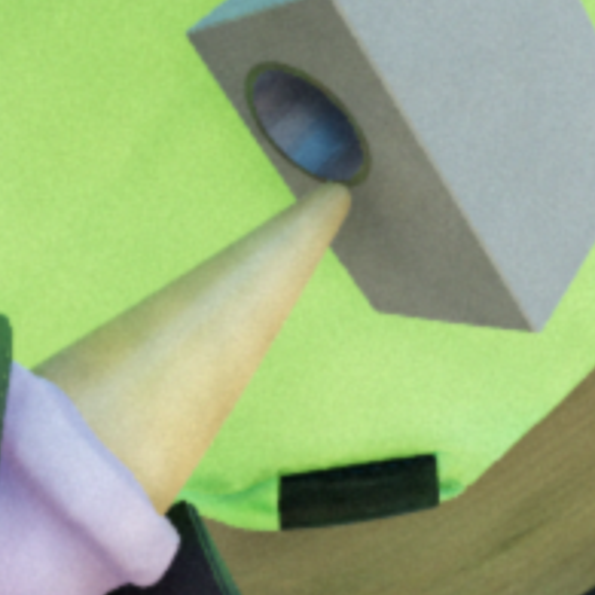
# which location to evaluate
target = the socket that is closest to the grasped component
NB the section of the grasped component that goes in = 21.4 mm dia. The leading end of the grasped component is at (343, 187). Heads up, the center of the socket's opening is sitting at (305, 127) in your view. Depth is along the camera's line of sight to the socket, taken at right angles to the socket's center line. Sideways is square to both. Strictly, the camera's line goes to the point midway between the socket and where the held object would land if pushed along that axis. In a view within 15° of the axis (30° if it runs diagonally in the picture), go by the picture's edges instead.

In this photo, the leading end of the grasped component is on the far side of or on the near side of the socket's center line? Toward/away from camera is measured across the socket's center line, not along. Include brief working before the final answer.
Leading end at (343, 187), socket at (305, 127)
Gap along the axis ≈ 2.0 mm
Pushed straight in, it lands at (351, 179)
Its miss has a component of 6.9 px to the far side
Scale that way ≈ 3.1 px/mm
Offset = 6.9 / 3.1 = 2.2 mm
Answer: far side

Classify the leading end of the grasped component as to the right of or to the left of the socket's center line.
right

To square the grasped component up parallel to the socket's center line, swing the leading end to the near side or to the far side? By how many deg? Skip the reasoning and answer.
6 deg to the far side
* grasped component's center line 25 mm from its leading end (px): (239, 297)
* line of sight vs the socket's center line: 60 deg
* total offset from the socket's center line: 11.5 mm
